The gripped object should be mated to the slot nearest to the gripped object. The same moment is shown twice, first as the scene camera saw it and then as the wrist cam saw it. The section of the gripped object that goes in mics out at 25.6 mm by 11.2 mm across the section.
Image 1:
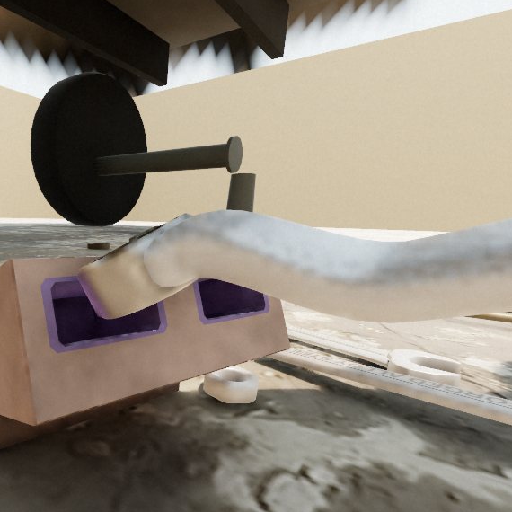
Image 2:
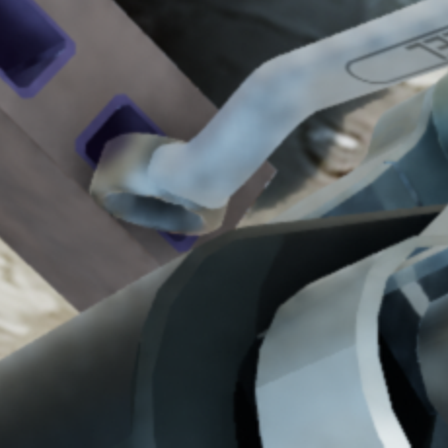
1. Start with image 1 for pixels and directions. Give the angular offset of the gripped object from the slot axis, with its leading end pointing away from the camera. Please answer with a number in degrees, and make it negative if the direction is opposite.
0
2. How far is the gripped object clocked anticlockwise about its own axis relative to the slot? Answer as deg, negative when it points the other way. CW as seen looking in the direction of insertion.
22
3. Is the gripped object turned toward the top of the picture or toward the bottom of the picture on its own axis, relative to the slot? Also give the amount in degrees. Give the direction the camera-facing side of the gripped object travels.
22° down
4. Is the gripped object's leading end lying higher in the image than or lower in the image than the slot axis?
higher
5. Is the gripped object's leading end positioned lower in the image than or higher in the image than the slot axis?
higher
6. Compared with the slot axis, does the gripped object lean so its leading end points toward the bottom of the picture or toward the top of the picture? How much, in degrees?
0°
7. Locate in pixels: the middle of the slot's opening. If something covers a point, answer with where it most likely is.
(110, 307)
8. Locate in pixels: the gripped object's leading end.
(109, 279)
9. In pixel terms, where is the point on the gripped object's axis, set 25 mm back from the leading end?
(187, 250)
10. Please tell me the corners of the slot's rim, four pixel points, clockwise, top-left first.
(49, 282), (151, 274), (161, 329), (59, 348)
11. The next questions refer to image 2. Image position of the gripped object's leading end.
(131, 194)
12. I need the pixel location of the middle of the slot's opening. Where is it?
(151, 172)
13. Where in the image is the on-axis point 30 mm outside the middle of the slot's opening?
(228, 147)
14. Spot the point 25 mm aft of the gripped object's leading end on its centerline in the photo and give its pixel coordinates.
(195, 174)
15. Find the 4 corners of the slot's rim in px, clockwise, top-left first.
(125, 99), (218, 194), (179, 246), (80, 149)
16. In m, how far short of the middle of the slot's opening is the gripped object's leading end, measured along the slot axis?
0.0006 m
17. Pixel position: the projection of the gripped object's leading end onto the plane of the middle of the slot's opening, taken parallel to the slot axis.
(130, 194)
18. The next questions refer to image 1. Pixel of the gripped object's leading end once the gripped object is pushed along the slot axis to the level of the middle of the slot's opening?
(107, 280)
